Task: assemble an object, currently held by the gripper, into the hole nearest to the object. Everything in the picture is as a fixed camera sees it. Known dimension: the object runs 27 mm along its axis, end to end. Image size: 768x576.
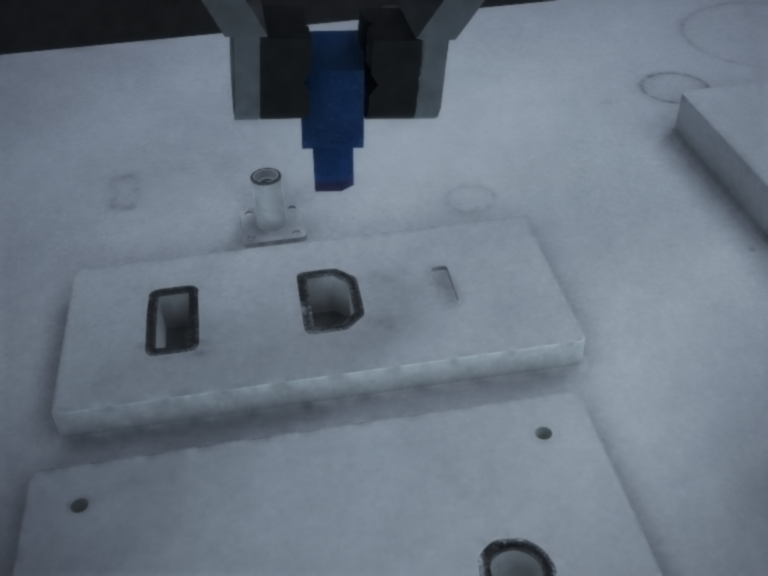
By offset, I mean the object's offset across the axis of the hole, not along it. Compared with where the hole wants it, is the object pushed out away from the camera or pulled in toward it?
Pushed out

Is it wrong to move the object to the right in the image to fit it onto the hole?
Yes

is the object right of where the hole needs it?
yes

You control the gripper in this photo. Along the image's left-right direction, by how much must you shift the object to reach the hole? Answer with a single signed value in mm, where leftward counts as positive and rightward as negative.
+3 mm

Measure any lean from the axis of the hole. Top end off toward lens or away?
away

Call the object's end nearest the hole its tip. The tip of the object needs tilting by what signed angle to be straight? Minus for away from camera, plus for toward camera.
-2°

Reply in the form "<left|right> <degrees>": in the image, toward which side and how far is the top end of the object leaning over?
right 2

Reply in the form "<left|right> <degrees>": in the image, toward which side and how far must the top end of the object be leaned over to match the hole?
left 2

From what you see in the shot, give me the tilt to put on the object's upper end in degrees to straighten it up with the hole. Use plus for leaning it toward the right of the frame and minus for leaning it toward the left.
-2°
